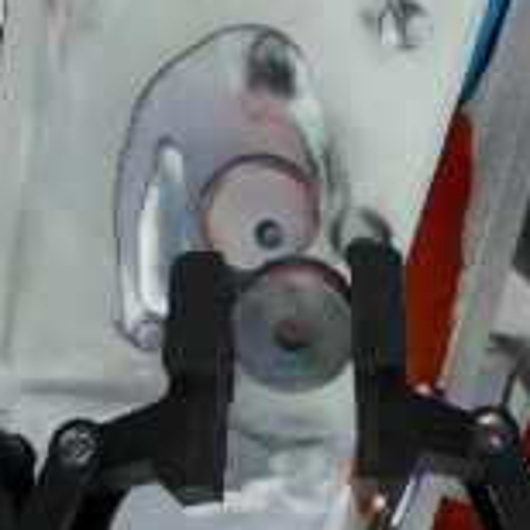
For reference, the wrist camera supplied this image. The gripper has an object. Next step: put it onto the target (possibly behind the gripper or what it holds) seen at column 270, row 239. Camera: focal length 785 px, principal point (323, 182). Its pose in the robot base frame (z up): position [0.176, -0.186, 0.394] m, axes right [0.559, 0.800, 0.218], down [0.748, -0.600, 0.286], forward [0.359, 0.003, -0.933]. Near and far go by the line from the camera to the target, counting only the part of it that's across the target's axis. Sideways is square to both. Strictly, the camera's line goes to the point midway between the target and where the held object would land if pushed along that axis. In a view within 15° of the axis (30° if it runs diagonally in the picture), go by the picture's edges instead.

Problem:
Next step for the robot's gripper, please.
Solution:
Swing the object's back end 12 deg to the right and 9 deg away from the viewer, pivoting on its leading end. Move the object 1 mm to the right and 2 mm toward the viewer. Then push it straight on.

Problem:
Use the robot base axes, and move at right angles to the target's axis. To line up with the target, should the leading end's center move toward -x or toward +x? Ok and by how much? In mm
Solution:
-x, 2 mm

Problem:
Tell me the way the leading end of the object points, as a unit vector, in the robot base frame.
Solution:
[0.20, 0.16, -0.97]

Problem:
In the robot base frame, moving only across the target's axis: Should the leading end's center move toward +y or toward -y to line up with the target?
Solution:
+y

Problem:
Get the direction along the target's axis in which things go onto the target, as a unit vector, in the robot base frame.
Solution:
[0.00, 0.00, -1.00]

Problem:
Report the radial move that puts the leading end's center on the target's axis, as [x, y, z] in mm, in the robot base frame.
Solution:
[-1.7, 1.5, 0.0]

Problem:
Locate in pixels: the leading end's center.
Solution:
(296, 314)

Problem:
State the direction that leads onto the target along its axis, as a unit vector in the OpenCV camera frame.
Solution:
[-0.22, -0.29, 0.93]

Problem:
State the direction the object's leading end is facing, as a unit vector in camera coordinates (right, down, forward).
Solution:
[0.03, -0.22, 0.97]

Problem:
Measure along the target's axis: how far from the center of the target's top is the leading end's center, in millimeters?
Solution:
30 mm

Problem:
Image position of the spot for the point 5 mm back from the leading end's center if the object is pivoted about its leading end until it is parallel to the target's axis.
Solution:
(302, 327)

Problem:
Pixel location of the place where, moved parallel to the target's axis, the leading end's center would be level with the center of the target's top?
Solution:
(269, 249)
